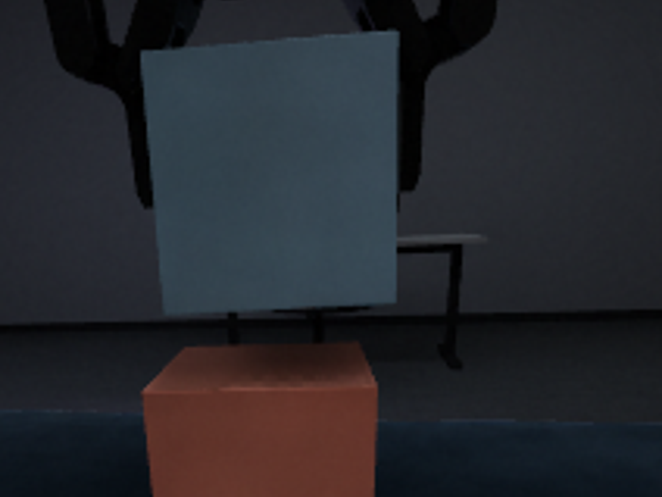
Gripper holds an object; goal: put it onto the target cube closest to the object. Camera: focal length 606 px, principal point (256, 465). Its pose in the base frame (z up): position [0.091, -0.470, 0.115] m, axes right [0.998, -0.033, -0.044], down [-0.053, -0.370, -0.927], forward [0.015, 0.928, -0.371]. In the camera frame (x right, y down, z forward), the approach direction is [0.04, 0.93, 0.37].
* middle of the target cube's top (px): (264, 362)
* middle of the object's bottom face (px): (281, 309)
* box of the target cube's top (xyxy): [138, 341, 379, 391]
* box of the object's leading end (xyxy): [163, 303, 396, 315]
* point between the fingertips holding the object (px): (277, 217)
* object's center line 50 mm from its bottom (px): (275, 153)
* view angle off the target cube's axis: 78°
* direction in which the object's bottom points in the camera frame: [0.05, 0.97, 0.25]
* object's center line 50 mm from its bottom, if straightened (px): (276, 150)
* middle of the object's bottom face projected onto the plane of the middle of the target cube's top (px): (282, 355)

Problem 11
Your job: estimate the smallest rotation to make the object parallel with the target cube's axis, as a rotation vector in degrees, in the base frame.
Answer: [7, 0, 0]

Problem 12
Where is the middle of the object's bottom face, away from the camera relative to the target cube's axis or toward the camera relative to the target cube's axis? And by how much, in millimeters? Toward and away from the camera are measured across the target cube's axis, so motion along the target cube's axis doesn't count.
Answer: Unclear from this view: somewhere between 2.0 mm away and 23.0 mm away. I'd look again from closer, or from another side.

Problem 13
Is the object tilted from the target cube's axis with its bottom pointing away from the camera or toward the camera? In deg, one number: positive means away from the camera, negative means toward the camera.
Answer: -7

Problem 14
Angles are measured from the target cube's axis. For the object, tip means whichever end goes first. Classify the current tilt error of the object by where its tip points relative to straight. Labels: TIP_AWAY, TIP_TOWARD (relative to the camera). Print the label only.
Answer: TIP_TOWARD

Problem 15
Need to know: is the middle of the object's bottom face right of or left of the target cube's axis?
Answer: right

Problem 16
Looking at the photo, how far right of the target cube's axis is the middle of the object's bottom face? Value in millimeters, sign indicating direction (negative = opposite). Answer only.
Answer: +6.3

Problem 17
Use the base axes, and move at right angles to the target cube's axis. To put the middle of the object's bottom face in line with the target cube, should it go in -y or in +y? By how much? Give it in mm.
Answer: Unclear from this view: somewhere between 29.0 mm -y and 8.0 mm -y. I'd look again from closer, or from another side.

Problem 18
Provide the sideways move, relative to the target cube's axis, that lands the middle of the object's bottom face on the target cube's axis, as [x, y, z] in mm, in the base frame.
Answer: [-6.9, -11.5, 0.0]
